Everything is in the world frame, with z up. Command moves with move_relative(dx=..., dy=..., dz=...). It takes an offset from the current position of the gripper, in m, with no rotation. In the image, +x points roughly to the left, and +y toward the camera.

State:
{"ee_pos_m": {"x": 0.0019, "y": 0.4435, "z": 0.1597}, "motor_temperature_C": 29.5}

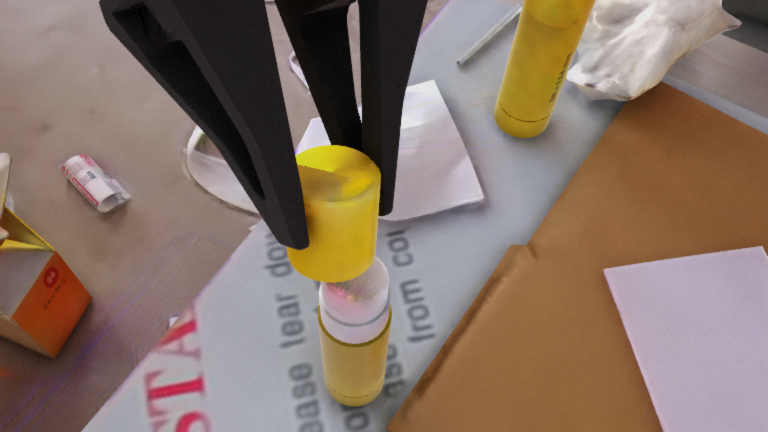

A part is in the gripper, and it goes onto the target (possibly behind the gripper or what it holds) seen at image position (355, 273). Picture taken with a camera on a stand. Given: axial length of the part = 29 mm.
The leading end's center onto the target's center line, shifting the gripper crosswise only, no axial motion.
move_relative(dx=-0.0065, dy=0.0048, dz=0.0000)
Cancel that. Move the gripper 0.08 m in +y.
move_relative(dx=0.0000, dy=0.0800, dz=0.0000)
